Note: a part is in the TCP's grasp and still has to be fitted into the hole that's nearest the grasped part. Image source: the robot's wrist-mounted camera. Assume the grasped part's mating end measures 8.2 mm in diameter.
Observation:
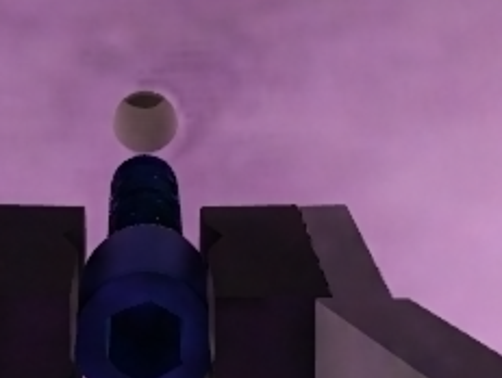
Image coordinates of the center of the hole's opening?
[145, 122]
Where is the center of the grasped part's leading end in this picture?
[144, 185]
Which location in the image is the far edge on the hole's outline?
[146, 152]
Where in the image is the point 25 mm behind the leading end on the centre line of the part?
[143, 324]
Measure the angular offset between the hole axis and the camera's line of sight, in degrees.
27°
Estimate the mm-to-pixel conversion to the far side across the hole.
6.8
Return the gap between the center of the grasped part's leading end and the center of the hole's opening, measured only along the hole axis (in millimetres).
16.3 mm
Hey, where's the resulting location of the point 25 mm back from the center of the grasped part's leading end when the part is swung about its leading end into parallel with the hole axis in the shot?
[148, 338]
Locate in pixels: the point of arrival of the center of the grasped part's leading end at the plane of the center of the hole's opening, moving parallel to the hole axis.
[142, 121]
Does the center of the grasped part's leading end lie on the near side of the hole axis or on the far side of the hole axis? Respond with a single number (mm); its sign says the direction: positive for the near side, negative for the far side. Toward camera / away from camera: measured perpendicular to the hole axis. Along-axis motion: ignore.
0.2
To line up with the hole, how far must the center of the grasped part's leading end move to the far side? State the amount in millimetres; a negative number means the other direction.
0.2
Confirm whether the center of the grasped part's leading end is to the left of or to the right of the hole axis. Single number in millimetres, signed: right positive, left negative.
-0.4
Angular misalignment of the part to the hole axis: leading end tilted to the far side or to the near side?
far side
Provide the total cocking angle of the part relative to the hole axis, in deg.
3°
